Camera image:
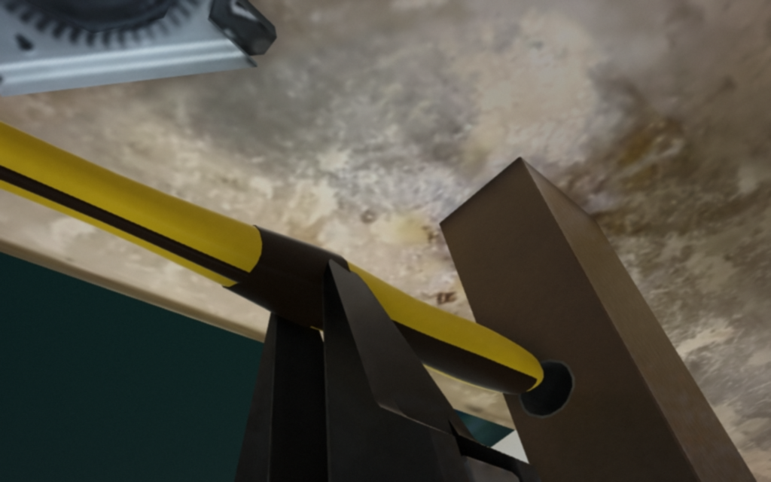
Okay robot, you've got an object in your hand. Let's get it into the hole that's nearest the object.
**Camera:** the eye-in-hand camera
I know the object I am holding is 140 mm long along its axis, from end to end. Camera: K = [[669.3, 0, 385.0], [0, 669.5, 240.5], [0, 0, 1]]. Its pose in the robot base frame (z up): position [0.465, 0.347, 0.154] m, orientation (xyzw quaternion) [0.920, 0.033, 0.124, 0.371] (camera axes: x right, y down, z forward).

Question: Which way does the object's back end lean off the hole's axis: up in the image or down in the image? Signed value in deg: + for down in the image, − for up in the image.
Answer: 2
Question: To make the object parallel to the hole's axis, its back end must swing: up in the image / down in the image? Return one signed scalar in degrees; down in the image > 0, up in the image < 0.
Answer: -2
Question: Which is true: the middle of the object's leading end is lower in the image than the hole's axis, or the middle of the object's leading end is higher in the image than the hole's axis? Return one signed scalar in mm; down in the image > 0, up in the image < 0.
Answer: 0
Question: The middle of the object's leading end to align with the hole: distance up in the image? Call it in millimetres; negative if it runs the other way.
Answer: 0
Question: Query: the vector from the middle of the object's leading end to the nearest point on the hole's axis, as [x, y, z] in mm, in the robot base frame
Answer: [-0.2, -0.3, 0.1]
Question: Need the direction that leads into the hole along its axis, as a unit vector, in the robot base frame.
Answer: [0.81, -0.59, 0.00]
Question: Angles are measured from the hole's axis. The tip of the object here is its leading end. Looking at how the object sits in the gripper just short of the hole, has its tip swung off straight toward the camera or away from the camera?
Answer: Its tip has swung 8° away from the camera.
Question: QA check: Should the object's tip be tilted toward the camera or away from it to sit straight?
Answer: The tip should be tilted 8° toward the camera.
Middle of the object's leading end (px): [533, 380]
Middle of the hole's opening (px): [545, 388]
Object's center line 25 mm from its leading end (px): [470, 353]
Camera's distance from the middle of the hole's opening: 15.2 cm
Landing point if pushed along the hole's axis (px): [546, 387]
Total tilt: 8 degrees
